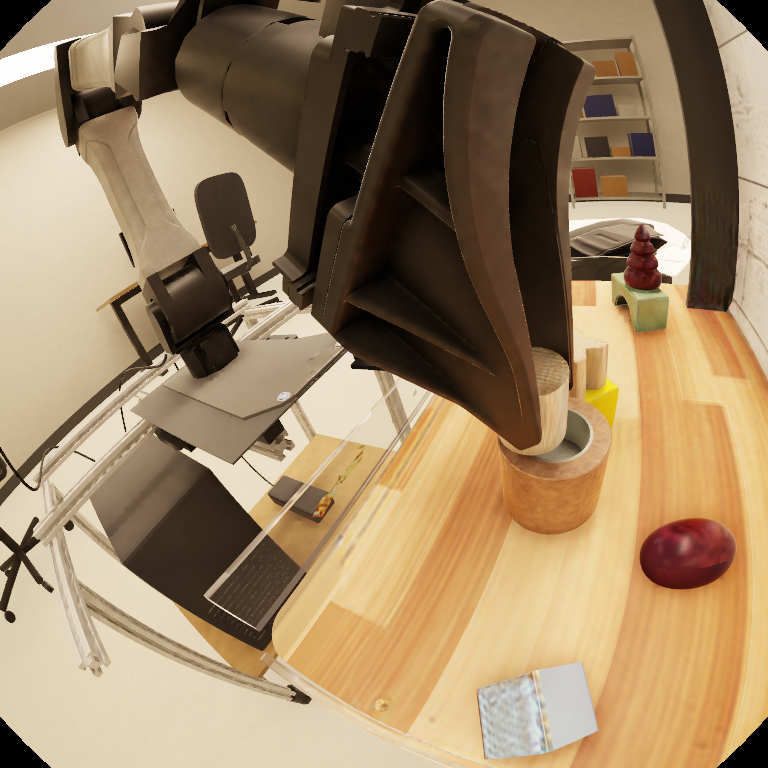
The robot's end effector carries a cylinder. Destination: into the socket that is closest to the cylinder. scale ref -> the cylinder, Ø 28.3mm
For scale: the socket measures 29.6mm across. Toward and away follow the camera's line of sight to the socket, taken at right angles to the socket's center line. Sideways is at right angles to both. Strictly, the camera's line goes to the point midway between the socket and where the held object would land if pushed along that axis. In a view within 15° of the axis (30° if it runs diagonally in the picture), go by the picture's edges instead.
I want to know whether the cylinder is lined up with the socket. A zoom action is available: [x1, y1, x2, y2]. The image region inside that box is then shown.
[430, 350, 640, 560]
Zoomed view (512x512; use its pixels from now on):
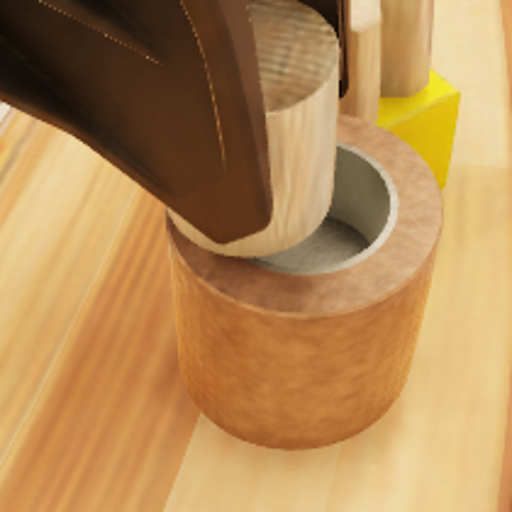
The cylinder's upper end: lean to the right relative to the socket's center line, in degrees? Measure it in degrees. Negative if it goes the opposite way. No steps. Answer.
1
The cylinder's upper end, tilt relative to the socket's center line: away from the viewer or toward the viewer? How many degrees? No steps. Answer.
Toward, 4°
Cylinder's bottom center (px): (248, 190)
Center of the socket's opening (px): (304, 200)
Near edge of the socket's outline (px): (306, 268)
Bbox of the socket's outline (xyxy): [219, 142, 390, 268]
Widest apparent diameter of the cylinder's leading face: 167 px
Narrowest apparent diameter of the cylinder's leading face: 127 px
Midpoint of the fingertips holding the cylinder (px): (293, 160)
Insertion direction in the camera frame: [0.29, 0.80, 0.53]
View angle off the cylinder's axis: 42°
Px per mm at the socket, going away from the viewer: 4.2
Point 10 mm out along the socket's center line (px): (305, 155)
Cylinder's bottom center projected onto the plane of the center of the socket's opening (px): (249, 204)
